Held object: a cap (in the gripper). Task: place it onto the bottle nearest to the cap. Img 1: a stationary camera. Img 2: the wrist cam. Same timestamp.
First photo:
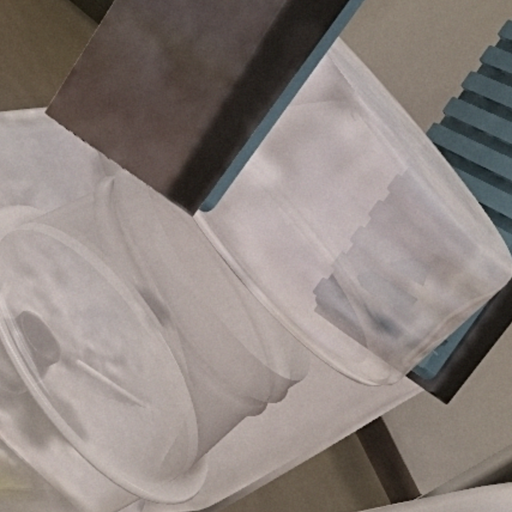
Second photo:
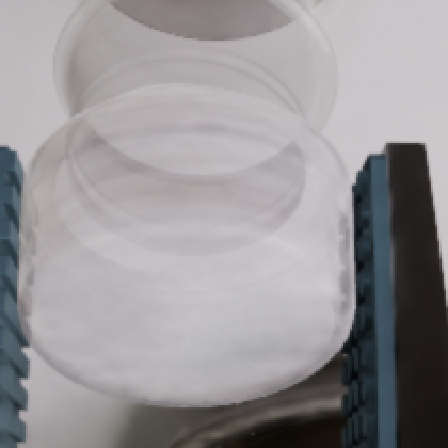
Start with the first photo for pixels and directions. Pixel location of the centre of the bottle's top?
x=210, y=278
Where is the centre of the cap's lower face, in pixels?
x=272, y=245
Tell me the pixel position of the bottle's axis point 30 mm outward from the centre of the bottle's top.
x=423, y=135
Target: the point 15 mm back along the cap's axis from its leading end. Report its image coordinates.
x=372, y=161
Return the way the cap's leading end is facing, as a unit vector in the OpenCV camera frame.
[-0.75, 0.62, 0.23]
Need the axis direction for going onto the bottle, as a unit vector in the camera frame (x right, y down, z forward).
[-0.81, 0.53, 0.23]
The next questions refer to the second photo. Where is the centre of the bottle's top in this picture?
x=186, y=160
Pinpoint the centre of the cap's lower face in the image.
x=186, y=198
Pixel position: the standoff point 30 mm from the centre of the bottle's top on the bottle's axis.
x=169, y=337
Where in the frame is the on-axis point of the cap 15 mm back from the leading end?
x=186, y=294
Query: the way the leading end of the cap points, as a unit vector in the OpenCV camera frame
[0.01, -0.76, 0.64]
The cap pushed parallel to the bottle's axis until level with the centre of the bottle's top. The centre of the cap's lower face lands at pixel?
x=191, y=151
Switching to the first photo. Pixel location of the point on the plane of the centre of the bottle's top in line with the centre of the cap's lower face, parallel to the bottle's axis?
x=211, y=285
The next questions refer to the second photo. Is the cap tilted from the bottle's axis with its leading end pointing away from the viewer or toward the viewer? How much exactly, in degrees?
4° toward
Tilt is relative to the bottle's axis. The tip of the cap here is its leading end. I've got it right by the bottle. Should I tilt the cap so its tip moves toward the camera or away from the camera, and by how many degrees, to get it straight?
Tip away from the camera, 4°
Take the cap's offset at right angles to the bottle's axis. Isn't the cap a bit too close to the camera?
Yes
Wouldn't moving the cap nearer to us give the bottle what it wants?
No
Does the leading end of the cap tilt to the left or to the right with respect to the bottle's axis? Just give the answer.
left
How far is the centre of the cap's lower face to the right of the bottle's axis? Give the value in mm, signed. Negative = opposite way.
0.5
